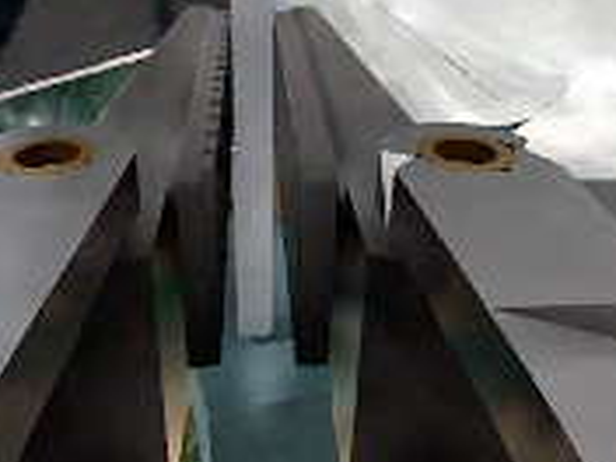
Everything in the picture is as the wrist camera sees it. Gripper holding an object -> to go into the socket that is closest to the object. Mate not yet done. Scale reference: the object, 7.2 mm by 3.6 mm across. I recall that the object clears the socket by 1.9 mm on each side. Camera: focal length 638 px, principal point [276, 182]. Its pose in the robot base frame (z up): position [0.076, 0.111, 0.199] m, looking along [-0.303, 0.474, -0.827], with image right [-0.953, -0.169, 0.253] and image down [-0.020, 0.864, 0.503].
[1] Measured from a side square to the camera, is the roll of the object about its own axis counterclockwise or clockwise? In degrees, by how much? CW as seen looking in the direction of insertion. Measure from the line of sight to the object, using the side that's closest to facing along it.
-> Hard to tell from this view: probably between 12.0 deg clockwise and 23.0 deg counterclockwise. I'd look again from closer, or from another side.
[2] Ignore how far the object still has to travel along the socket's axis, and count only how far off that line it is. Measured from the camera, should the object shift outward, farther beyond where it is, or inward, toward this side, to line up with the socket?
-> Outward
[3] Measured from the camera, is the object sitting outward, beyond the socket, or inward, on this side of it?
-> Inward
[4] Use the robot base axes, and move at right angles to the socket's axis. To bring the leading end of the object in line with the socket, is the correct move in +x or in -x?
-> -x
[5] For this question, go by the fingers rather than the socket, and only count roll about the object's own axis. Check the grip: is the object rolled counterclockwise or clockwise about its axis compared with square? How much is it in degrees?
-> Can't tell exactly from this view: somewhere between 8.0 deg clockwise and 26.0 deg counterclockwise. A closer look or another angle would help.
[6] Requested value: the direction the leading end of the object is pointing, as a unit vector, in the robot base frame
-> [-0.15, 0.99, 0.07]
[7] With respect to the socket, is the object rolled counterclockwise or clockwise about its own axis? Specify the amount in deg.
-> Unclear from this view: somewhere between 33.0 deg clockwise and 2.0 deg counterclockwise. I'd look again from closer, or from another side.
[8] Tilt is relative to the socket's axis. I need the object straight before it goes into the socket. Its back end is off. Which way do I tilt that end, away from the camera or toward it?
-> Toward the camera.
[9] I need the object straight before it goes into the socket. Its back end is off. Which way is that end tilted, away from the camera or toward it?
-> Away from the camera.
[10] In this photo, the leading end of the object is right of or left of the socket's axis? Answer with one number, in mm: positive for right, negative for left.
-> -4.0
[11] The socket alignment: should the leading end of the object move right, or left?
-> right
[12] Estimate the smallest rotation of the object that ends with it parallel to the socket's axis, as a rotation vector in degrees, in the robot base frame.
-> [-4, -1, 1]
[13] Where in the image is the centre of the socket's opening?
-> [273, 330]
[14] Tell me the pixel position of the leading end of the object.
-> [254, 331]
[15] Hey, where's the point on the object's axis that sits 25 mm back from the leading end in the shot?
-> [253, 230]
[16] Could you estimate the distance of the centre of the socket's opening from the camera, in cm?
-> 14.2 cm
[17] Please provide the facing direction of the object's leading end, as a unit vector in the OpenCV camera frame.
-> [-0.01, 0.89, 0.45]
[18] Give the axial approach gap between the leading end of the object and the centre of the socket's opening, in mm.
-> 1.8
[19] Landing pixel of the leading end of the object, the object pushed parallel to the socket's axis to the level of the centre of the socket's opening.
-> [254, 337]
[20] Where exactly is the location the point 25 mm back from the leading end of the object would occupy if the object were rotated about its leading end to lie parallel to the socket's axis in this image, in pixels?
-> [252, 236]
